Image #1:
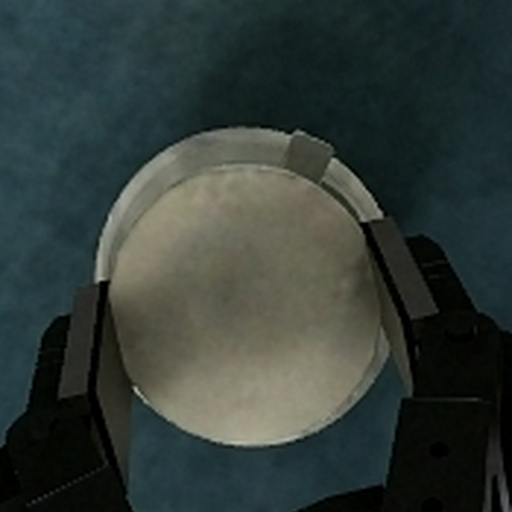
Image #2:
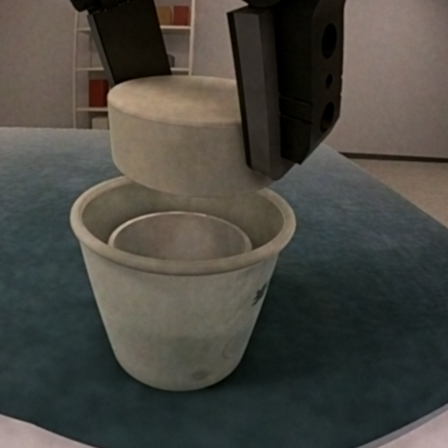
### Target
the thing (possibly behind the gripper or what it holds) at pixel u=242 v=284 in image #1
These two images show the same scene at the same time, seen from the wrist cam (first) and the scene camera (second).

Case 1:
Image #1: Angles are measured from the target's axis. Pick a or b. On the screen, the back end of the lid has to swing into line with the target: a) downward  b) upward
b
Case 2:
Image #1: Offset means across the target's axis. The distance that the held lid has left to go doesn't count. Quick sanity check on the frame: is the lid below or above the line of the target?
Above
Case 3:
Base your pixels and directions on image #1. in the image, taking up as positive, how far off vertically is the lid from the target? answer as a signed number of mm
+3.3 mm
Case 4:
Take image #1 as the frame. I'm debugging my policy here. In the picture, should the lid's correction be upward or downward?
Downward
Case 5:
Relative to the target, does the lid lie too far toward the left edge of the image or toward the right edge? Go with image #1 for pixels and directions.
It lies too far toward the right edge.
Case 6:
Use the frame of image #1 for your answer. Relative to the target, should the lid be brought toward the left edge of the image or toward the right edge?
It should be brought toward the left edge.
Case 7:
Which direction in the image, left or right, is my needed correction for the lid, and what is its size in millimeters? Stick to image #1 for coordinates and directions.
Left, 3.2 mm
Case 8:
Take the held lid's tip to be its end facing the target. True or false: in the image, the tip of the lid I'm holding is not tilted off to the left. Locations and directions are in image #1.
False
